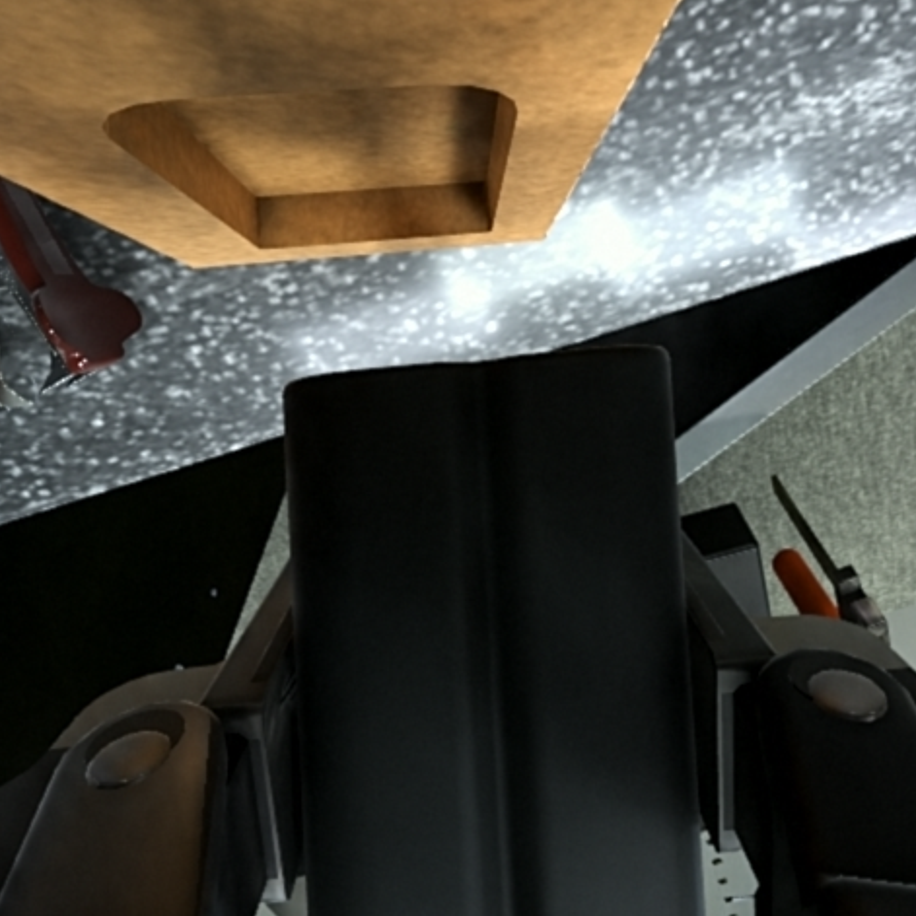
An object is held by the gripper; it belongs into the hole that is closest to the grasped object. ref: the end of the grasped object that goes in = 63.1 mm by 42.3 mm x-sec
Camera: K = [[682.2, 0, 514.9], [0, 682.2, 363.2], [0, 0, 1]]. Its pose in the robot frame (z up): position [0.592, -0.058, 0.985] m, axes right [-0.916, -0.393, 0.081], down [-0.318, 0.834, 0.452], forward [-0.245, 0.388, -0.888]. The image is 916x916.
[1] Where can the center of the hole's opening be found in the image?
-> (351, 191)

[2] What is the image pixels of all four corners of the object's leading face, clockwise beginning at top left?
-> (259, 374), (686, 335), (584, 383), (362, 404)

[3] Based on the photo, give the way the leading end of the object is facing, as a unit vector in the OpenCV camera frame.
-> [-0.10, -0.99, 0.10]

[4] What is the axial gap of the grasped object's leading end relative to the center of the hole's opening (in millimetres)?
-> 29 mm

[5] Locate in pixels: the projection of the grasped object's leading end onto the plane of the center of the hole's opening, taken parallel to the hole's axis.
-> (457, 182)

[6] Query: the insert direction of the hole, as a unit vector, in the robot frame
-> [0.40, -0.78, -0.49]

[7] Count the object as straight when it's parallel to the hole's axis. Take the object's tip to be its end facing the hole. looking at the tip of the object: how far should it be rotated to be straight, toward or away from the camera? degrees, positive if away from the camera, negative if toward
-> -4°

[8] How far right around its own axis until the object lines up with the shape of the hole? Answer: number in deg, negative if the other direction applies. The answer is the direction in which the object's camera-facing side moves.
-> 1

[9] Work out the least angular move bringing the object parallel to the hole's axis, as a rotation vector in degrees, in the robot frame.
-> [-3, -2, 0]

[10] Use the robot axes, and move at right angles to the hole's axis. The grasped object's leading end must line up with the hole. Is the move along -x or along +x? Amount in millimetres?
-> +x, 14 mm

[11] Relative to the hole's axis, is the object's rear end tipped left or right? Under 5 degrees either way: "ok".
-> ok
